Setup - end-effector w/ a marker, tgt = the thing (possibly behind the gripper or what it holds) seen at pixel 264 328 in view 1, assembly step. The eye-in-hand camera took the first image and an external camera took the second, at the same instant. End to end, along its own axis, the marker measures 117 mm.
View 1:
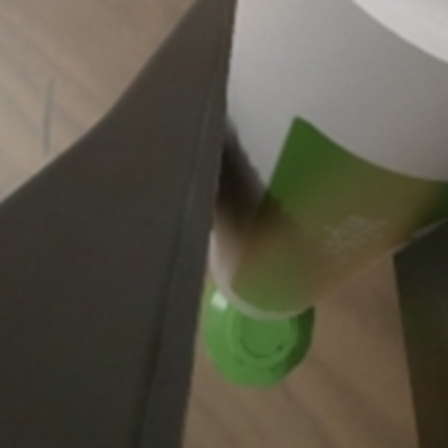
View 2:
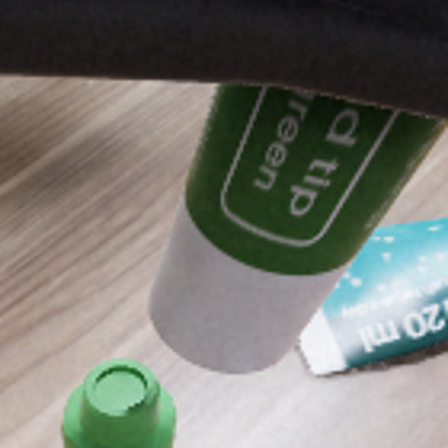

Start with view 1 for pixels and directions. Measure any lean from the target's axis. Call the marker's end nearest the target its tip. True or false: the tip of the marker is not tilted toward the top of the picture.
True
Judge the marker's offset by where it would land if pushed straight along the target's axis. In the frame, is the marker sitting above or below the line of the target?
Above
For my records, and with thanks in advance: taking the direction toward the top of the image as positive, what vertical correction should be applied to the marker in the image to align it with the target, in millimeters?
-10.9 mm
